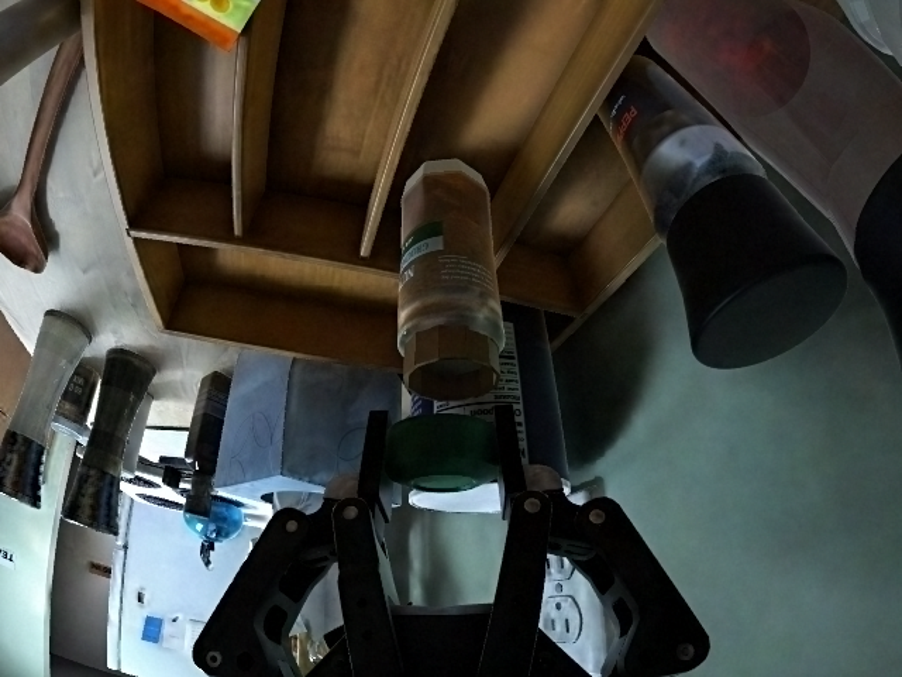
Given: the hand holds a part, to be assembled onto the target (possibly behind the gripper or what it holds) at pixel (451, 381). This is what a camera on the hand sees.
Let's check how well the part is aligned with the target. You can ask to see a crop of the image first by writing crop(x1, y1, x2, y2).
crop(310, 310, 540, 540)
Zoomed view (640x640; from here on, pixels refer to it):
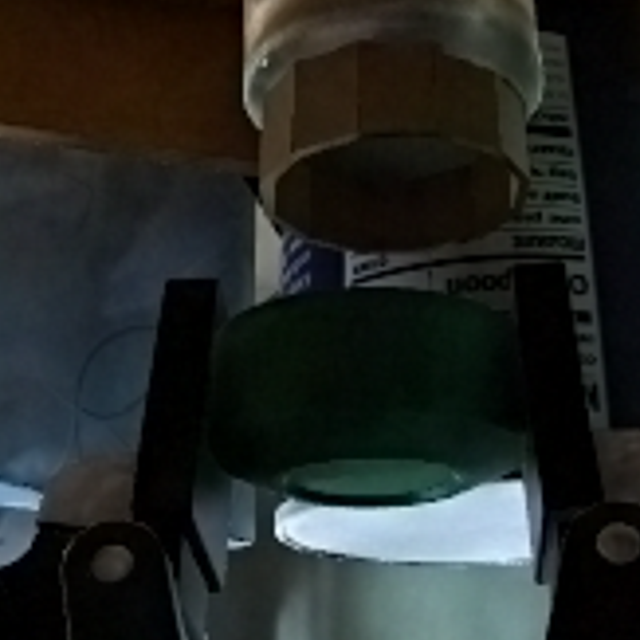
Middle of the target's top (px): (394, 199)
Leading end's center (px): (369, 348)
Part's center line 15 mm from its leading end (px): (371, 458)
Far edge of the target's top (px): (394, 256)
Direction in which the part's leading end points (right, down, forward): [-0.02, -0.82, 0.57]
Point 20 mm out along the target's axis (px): (398, 344)
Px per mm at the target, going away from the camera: 3.5
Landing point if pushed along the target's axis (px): (366, 233)
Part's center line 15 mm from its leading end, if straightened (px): (371, 459)

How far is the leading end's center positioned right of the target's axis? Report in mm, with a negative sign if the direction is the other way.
-3.8

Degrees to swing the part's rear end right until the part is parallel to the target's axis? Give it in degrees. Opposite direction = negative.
0

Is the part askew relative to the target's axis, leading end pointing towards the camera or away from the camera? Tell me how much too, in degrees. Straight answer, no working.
Away, 1°

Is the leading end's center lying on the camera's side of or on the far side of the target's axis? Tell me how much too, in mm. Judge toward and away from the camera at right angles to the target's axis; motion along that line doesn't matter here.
Far side, 10.2 mm
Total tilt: 1°
